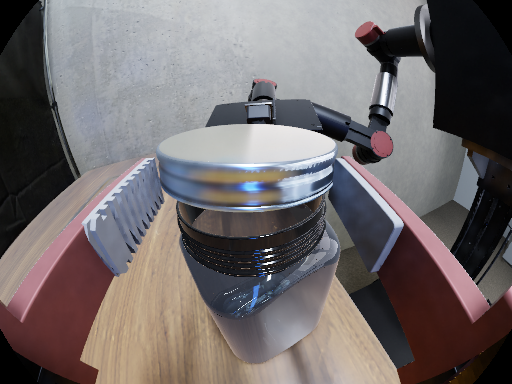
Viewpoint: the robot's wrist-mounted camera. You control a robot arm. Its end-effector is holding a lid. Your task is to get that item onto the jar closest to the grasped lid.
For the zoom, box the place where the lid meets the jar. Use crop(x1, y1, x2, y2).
crop(140, 50, 430, 340)
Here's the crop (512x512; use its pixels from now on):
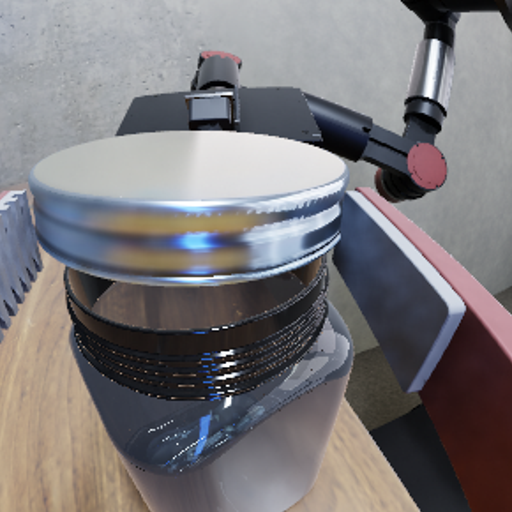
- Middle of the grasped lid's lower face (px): (189, 207)
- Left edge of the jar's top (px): (66, 259)
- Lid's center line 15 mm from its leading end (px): (189, 153)
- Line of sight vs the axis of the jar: 63°
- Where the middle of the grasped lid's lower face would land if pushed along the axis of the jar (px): (193, 245)
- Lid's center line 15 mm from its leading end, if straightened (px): (184, 154)
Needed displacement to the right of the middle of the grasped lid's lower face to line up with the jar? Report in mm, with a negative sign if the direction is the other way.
0
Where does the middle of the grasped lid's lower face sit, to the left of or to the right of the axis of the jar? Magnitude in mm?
0 mm
